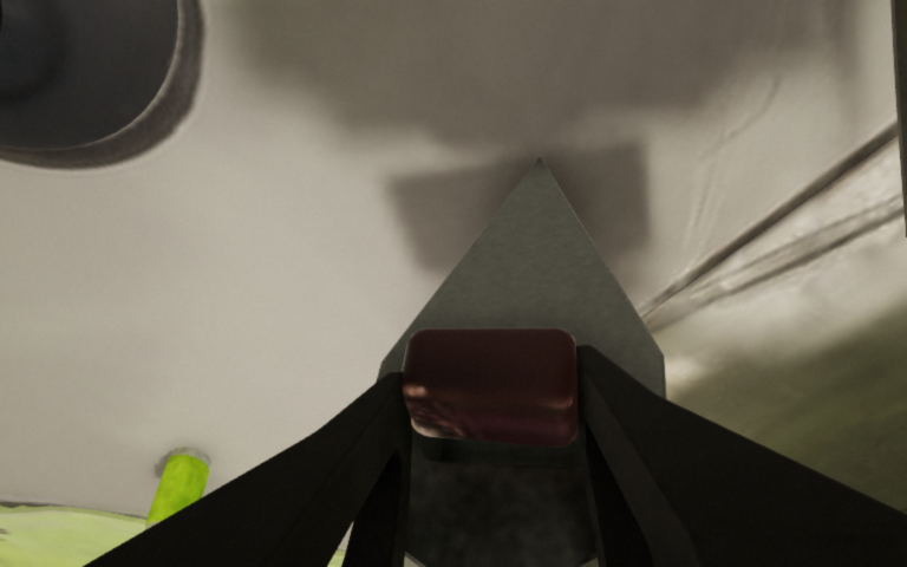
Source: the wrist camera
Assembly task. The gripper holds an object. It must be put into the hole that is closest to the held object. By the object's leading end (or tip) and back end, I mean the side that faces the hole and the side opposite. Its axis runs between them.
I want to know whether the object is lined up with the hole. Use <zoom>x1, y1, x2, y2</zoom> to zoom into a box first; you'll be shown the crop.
<zoom>330, 187, 710, 567</zoom>
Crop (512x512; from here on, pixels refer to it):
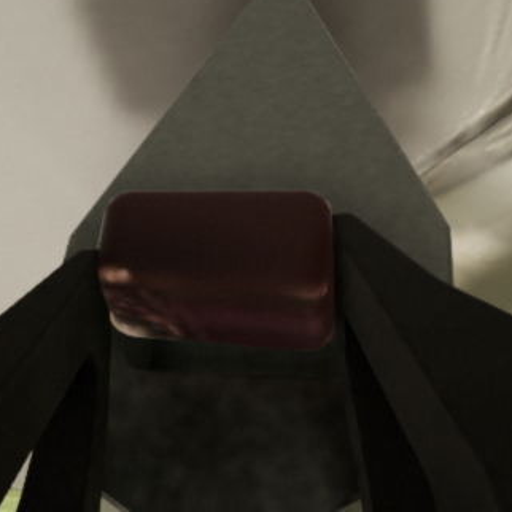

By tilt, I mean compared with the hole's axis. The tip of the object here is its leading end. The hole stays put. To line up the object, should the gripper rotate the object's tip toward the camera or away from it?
Rotate the tip 10° toward the camera.

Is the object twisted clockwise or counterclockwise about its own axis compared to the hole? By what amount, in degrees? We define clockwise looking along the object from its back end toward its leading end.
2° clockwise

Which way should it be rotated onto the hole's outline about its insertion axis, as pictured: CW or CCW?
CCW

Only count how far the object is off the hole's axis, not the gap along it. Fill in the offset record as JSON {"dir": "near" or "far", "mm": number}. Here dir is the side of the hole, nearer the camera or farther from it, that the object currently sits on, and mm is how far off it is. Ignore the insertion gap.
{"dir": "far", "mm": 2.1}

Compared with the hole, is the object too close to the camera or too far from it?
Too far
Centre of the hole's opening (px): (237,326)
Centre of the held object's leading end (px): (225,302)
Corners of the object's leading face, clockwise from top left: (133,254), (335,261), (328,355), (116,342)
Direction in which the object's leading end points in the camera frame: [0.24, 0.53, 0.81]
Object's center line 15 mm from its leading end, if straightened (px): (203,241)
